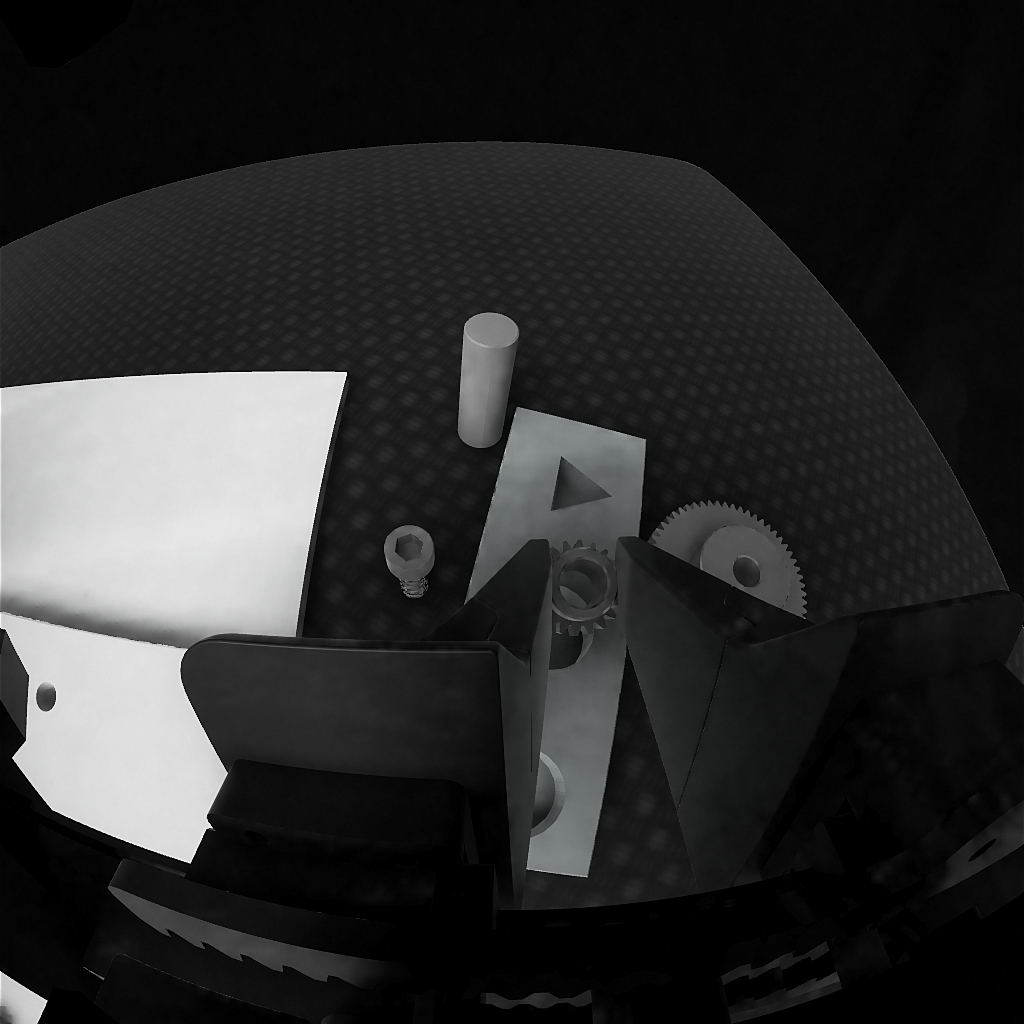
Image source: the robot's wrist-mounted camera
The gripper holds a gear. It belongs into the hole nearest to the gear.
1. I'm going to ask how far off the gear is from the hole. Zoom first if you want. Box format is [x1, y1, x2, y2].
[440, 500, 630, 690]
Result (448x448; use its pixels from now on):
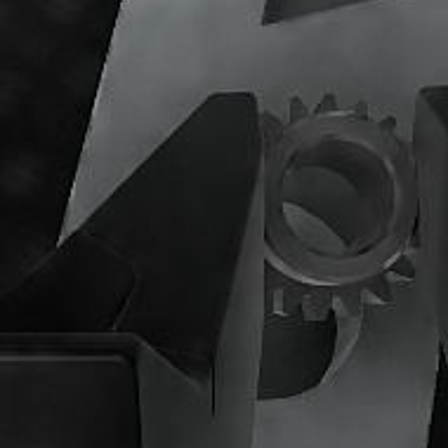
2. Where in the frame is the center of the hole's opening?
(260, 296)
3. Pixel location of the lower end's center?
(314, 214)
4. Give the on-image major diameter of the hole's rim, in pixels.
212 px
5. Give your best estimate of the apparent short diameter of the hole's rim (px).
198 px
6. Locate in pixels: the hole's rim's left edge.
(154, 293)
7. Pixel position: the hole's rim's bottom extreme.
(263, 400)
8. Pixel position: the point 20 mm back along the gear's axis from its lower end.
(338, 196)
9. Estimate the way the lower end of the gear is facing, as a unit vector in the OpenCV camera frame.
[0.01, 0.23, 0.97]
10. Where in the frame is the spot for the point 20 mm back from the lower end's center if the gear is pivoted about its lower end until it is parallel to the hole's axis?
(362, 139)
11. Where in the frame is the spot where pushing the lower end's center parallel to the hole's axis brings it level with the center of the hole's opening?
(293, 245)
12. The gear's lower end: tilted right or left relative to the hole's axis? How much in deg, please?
Right, 7°
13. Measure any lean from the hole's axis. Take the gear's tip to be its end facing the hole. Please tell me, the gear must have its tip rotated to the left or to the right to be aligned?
To the left.
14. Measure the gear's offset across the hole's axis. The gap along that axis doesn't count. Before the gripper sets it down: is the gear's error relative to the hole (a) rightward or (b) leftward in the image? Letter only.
a
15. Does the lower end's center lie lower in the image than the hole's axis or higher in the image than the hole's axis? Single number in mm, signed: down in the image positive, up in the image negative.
-6
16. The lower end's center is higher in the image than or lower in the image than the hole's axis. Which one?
Higher
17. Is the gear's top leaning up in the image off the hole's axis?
No
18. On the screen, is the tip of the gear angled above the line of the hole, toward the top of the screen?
Yes
